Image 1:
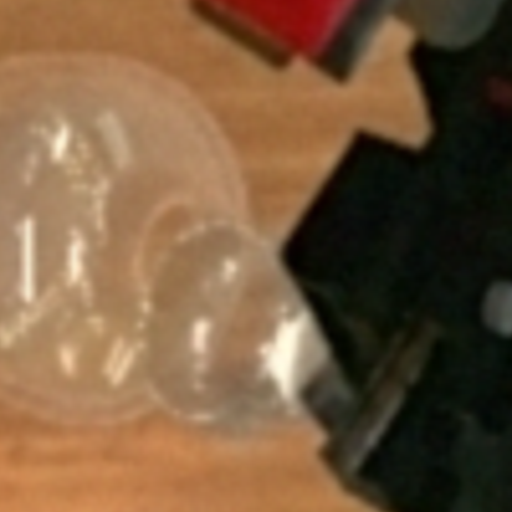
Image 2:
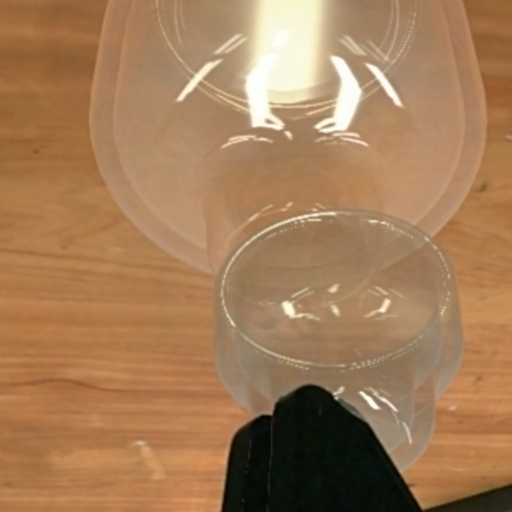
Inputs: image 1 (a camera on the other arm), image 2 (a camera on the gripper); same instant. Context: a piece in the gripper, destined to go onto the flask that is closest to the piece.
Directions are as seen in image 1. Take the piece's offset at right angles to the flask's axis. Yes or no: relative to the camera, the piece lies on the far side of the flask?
No
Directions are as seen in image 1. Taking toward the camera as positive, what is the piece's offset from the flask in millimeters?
3.3 mm
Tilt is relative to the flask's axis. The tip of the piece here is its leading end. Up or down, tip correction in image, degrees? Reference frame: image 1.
Down 3°
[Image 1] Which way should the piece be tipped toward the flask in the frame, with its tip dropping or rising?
dropping
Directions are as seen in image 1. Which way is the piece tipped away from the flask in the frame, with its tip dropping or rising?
rising
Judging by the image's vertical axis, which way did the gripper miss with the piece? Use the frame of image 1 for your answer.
Down
